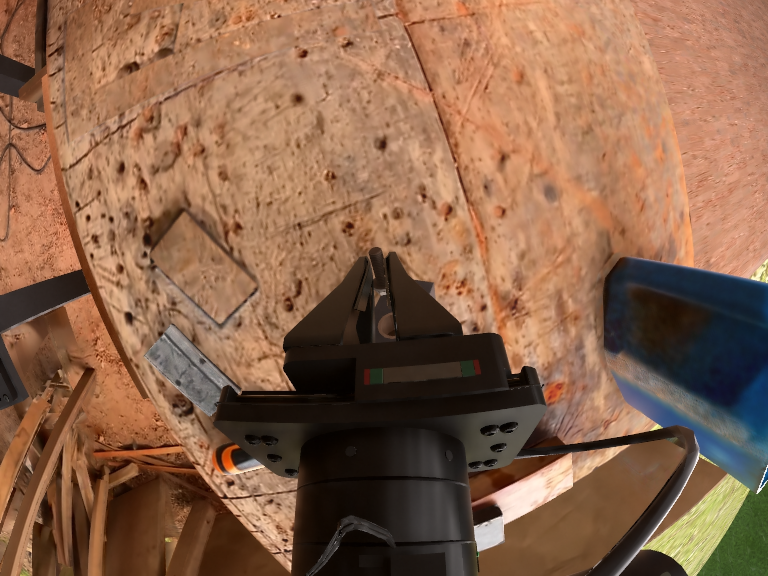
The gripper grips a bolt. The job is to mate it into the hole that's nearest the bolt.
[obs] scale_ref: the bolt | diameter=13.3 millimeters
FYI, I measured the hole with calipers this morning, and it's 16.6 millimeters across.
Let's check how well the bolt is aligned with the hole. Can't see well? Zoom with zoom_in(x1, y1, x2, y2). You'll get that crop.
zoom_in(330, 240, 450, 360)
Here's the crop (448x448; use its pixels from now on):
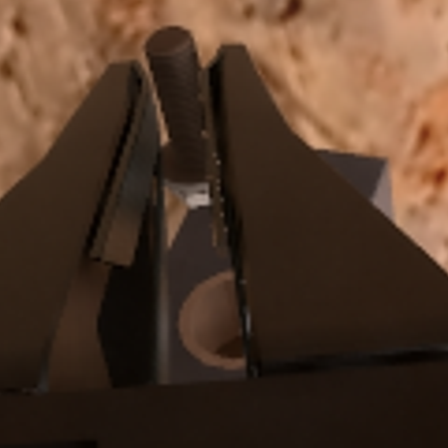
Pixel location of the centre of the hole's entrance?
(239, 317)
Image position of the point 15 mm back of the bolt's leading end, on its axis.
(185, 105)
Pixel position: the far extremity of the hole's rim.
(229, 279)
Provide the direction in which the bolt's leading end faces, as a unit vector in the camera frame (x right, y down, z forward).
[0.20, 0.76, 0.61]
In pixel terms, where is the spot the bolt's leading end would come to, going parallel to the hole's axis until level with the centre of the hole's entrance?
(238, 314)
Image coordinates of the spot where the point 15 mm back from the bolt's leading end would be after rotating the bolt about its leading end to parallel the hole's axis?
(188, 114)
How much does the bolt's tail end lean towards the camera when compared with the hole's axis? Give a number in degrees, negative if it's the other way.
-8
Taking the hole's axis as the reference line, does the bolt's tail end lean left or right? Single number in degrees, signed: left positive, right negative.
0
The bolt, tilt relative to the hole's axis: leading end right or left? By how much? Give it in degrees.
0 deg
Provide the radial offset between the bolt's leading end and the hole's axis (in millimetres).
0.6
